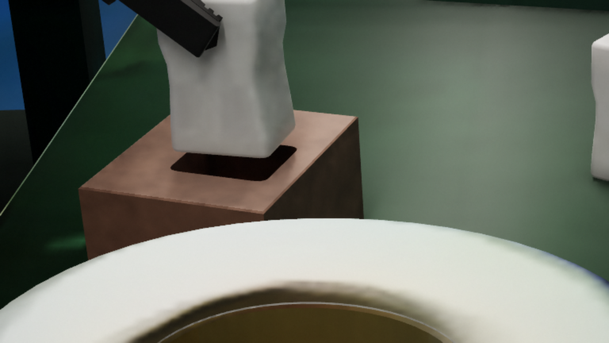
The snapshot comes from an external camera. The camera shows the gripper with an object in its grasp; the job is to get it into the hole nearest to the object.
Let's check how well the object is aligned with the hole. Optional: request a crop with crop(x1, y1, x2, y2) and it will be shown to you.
crop(90, 0, 350, 260)
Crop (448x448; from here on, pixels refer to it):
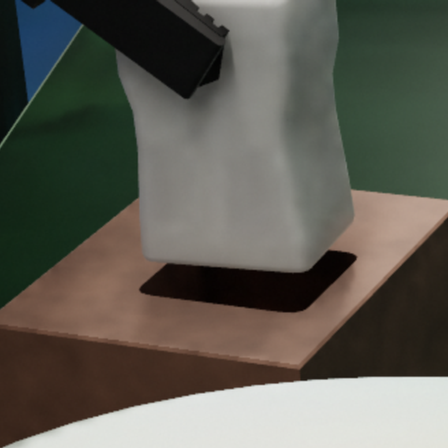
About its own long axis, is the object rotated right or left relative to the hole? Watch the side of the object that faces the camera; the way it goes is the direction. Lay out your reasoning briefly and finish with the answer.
Across its lower end, its midline runs from x=168, y=235 to x=333, y=247
Matched to the hole, that would run from x=170, y=234 to x=331, y=249
So it's rolled about 3° right
Answer: Right
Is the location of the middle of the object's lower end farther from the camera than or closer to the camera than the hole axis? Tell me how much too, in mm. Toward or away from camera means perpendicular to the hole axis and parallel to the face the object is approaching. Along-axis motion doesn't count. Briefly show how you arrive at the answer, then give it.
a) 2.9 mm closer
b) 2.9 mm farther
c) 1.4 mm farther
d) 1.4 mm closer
Lower end at x=250, y=241, hole at x=248, y=273
Gap along the axis ≈ 7.0 mm
Pushed straight in, it lands at x=252, y=270
Its miss has a component of 2.5 px farther from the camera
Scale that way ≈ 1.8 px/mm
Offset = 2.5 / 1.8 = 1.4 mm
Answer: c
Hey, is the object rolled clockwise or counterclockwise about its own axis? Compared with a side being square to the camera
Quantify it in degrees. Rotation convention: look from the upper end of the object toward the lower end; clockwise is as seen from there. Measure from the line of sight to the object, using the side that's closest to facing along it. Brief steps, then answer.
Across its lower end, its midline runs from x=168, y=235 to x=333, y=247
Square to the camera, that would run from x=160, y=251 to x=339, y=232
So it's rolled about 25° clockwise
Answer: Clockwise, 25°
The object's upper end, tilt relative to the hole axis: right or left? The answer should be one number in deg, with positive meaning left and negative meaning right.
1
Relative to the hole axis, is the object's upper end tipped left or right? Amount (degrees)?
Left, 1°
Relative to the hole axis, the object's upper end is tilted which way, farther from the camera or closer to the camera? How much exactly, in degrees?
Farther, 1°
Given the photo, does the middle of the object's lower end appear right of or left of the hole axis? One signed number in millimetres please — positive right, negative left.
1.0
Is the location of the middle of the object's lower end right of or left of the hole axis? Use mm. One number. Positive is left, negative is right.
-1.0
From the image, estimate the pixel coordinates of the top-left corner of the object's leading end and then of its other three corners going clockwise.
x=138, y=264, x=197, y=209, x=359, y=220, x=307, y=277
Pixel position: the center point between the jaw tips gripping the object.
x=245, y=35
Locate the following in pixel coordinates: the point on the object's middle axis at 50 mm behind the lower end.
x=226, y=30
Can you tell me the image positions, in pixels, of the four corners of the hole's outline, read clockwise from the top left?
x=132, y=293, x=200, y=234, x=362, y=253, x=301, y=314
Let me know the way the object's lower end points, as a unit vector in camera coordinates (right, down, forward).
[0.08, 0.91, 0.41]
